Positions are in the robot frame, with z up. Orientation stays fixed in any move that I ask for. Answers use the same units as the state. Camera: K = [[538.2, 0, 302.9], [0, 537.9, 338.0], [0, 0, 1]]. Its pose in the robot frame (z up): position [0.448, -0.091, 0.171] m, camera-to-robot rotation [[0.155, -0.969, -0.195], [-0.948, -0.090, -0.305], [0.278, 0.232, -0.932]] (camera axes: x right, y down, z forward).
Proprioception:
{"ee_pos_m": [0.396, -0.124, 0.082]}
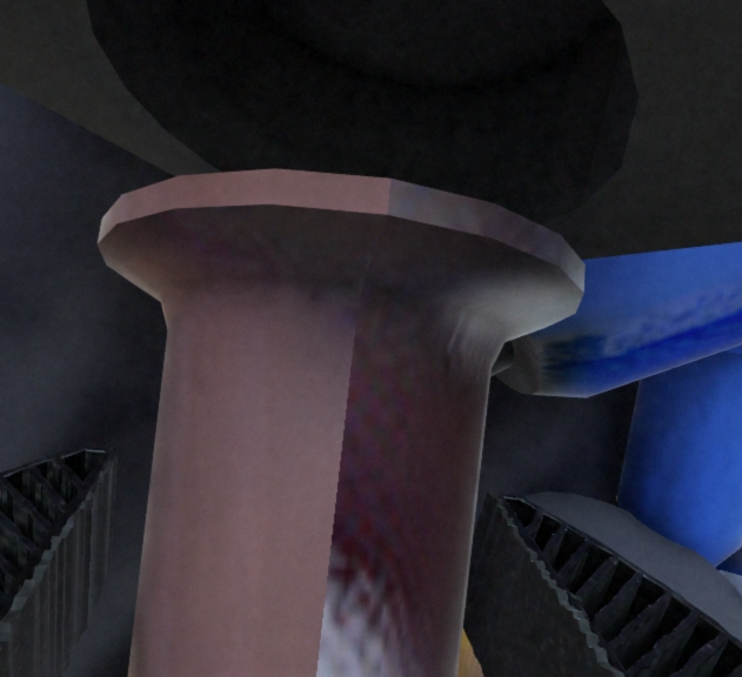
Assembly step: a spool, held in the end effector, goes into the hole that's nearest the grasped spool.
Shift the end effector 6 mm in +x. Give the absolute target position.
[0.402, -0.124, 0.082]
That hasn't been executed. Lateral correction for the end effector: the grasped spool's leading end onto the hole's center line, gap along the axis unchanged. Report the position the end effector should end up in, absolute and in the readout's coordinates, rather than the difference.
[0.403, -0.114, 0.094]
